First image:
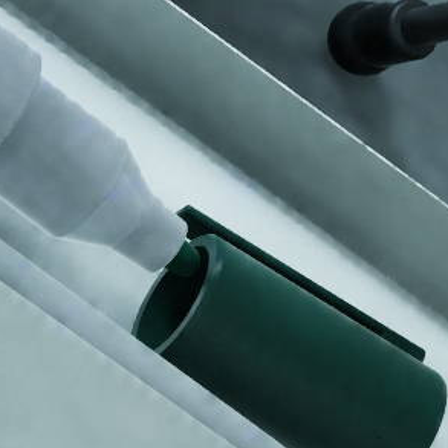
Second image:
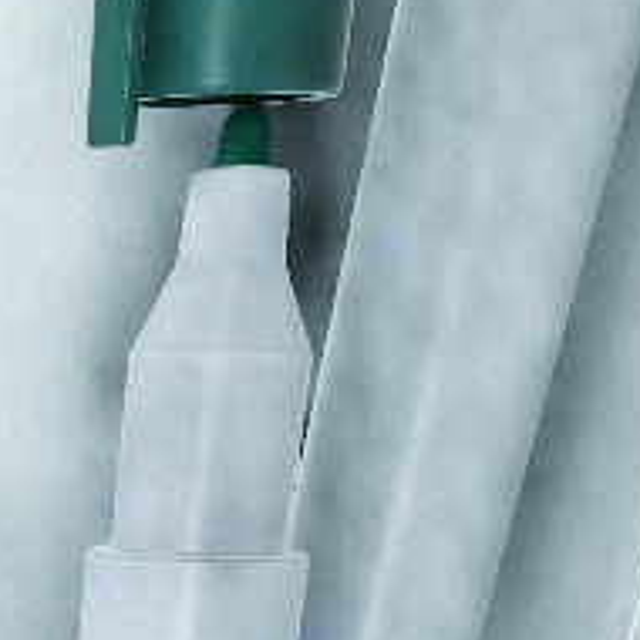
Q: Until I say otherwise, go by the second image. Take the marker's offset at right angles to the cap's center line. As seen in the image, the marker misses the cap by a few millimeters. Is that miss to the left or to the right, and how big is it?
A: To the right, 2.1 mm
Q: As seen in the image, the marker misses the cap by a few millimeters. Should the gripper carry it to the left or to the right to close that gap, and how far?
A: To the left, 2.1 mm
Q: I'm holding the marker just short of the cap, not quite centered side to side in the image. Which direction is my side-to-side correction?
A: Leftward.
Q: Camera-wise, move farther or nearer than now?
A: Farther
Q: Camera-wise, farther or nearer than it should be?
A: Nearer
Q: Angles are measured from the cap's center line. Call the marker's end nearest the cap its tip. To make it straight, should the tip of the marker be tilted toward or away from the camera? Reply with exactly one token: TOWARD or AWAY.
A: TOWARD
